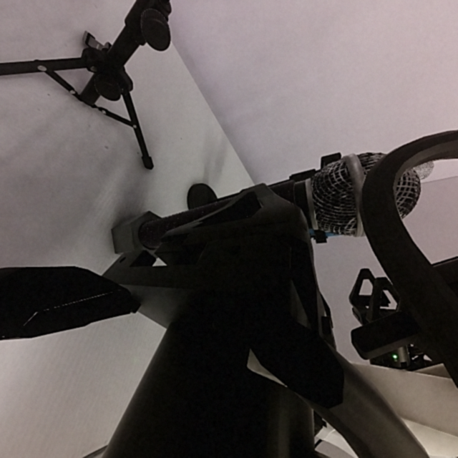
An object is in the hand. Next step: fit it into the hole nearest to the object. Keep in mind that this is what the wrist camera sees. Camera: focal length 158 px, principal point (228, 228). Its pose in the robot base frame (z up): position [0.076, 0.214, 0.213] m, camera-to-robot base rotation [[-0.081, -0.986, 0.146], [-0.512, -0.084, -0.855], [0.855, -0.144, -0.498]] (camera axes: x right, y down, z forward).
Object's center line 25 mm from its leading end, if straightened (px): (164, 232)
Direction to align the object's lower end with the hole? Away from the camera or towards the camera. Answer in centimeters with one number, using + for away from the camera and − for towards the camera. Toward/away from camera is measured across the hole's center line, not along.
0.3
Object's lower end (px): (152, 234)
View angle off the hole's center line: 35°
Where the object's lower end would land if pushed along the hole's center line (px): (151, 235)
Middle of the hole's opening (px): (153, 234)
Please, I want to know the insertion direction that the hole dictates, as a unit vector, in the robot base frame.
[0.00, 0.00, -1.00]
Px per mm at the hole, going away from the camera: 0.7
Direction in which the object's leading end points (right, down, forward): [-0.85, 0.13, 0.51]
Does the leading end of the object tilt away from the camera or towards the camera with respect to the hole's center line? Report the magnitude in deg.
1° away
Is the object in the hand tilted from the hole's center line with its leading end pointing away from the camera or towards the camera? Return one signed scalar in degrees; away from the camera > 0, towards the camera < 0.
1
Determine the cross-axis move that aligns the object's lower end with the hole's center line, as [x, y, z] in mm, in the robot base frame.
[0.7, -3.2, 0.0]
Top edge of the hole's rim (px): (149, 219)
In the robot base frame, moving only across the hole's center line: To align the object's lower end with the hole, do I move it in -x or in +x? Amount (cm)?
0.1 cm +x
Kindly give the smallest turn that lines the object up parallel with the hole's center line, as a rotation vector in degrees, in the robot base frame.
[1, 1, 0]
